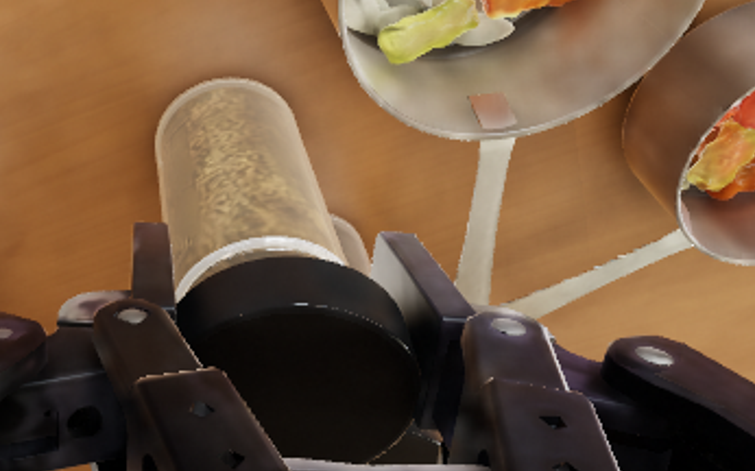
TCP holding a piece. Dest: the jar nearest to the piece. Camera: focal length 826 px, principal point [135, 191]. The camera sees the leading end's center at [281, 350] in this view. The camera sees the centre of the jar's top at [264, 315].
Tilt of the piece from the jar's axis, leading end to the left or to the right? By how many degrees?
right, 4°

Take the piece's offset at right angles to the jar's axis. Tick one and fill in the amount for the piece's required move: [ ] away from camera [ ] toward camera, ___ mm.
Away from camera, 22.7 mm

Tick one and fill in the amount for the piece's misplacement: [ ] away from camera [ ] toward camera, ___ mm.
Toward camera, 22.7 mm

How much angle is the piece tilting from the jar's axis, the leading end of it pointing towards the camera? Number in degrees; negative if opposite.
-2
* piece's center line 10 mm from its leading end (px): [287, 391]
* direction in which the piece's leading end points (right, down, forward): [0.04, -0.56, 0.82]
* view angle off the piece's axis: 46°

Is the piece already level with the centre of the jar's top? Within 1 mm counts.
no
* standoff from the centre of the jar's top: 31.9 mm
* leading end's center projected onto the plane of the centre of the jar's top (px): [255, 240]
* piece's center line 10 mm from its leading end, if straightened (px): [291, 392]
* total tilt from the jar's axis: 4°
